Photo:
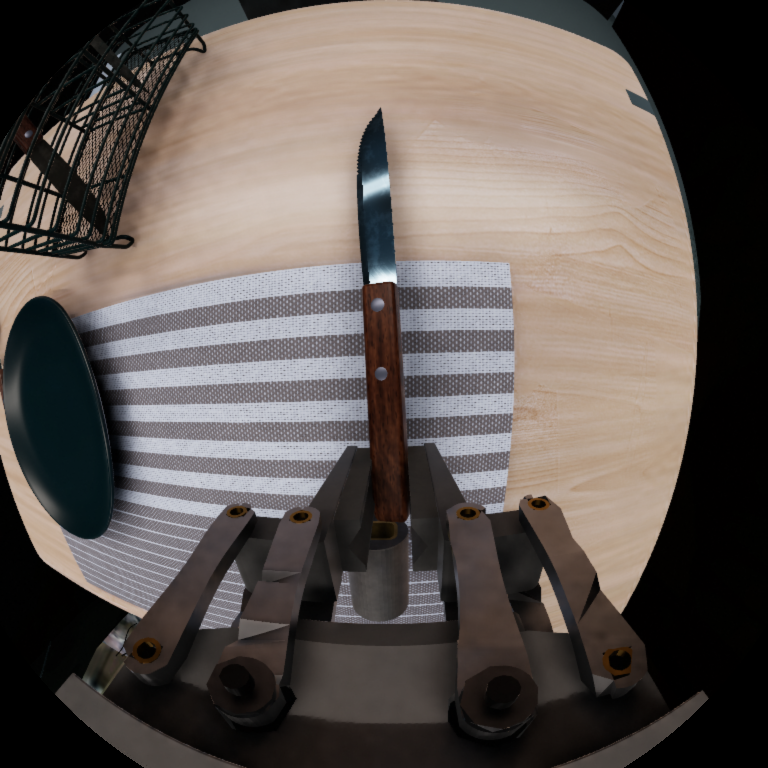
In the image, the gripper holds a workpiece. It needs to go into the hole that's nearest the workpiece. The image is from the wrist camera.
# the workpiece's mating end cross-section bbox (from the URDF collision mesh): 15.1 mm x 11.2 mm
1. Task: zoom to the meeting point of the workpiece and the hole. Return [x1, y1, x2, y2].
[290, 410, 500, 620]
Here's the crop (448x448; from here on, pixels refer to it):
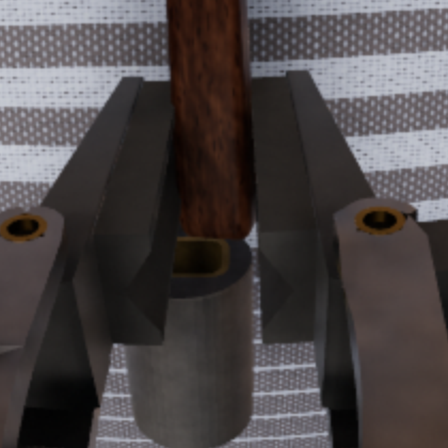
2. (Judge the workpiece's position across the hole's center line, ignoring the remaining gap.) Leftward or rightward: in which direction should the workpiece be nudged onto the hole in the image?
Leftward
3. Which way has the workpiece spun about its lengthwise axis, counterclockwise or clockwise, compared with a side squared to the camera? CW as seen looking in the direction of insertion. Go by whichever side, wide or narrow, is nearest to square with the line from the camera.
Clockwise
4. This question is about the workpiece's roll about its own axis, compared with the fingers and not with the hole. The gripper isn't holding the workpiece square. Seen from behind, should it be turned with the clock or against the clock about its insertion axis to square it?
It should be turned against the clock.
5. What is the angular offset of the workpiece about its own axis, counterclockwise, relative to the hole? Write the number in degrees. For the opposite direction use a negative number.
-14
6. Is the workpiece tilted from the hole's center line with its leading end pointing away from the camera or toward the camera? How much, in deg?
Toward, 8°
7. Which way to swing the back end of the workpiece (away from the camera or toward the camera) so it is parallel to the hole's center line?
Toward
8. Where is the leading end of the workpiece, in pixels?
[219, 233]
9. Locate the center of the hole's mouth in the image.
[182, 256]
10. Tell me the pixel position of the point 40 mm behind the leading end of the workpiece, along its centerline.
[209, 41]
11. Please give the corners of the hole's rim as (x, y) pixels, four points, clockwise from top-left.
[147, 240], [222, 240], [221, 273], [140, 273]
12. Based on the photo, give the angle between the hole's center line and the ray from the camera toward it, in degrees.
55°
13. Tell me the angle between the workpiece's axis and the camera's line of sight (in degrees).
64°
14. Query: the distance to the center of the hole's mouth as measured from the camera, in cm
14.2 cm
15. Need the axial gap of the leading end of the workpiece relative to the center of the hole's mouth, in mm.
6 mm
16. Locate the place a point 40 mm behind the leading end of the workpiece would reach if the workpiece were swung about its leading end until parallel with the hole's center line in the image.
[213, 48]
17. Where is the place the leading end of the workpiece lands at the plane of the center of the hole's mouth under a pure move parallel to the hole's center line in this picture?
[219, 255]
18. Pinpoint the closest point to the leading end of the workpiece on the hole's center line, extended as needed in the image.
[181, 234]
